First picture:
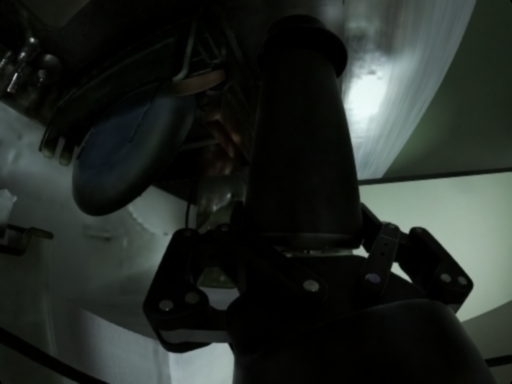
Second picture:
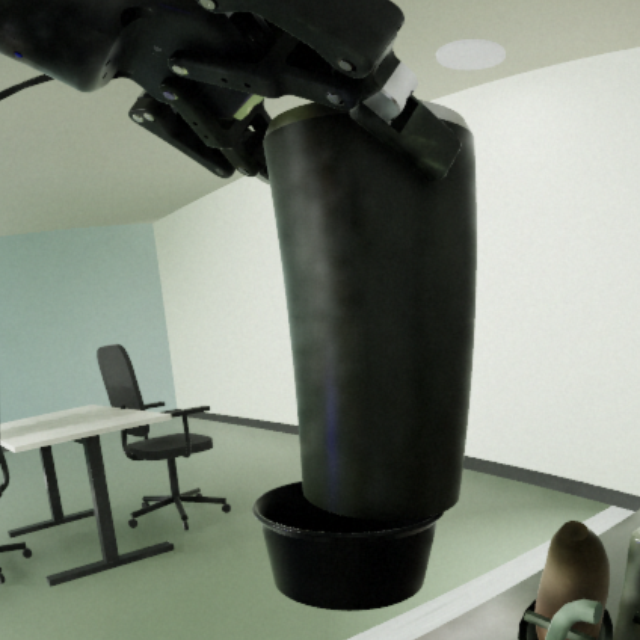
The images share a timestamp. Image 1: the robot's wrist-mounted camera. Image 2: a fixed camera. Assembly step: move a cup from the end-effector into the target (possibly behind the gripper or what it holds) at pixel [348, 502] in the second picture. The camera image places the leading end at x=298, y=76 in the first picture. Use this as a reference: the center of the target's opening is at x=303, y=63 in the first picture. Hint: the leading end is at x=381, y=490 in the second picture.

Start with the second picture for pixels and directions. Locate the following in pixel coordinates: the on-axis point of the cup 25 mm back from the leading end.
x=381, y=436
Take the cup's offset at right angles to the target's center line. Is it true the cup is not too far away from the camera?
No
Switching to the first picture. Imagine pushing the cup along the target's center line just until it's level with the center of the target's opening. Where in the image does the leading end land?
x=298, y=74
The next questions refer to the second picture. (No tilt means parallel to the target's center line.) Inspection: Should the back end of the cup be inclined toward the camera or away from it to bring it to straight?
The back end should be inclined 3° away from the camera.
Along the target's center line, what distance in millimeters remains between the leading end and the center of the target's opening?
3.3 mm
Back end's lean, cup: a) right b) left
a
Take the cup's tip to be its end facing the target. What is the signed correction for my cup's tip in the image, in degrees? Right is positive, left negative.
2°
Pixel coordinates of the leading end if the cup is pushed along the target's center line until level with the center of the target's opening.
x=381, y=498
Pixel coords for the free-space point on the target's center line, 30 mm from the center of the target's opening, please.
x=345, y=434
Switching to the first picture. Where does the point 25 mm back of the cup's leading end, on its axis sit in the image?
x=300, y=94
